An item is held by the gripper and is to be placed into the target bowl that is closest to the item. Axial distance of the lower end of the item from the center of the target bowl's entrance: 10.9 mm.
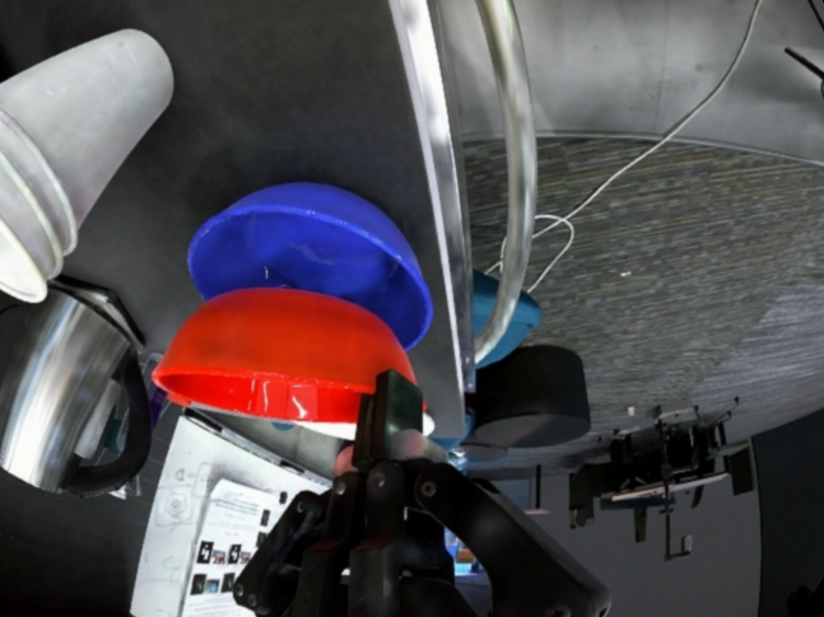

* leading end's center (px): [295, 327]
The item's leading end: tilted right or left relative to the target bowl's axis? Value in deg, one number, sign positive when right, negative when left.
-10
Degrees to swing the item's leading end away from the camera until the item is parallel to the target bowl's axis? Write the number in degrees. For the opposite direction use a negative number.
7
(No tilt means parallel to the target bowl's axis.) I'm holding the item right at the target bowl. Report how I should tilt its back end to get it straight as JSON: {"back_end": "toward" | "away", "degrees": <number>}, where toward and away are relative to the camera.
{"back_end": "toward", "degrees": 7}
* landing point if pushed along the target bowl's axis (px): [300, 311]
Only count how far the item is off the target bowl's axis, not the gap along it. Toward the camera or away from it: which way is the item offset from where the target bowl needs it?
Away
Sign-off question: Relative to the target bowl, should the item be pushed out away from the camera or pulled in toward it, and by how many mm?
In toward the camera, 6.4 mm
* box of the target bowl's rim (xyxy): [191, 212, 424, 362]
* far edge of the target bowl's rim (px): [288, 352]
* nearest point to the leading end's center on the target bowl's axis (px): [298, 322]
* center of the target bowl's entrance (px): [303, 305]
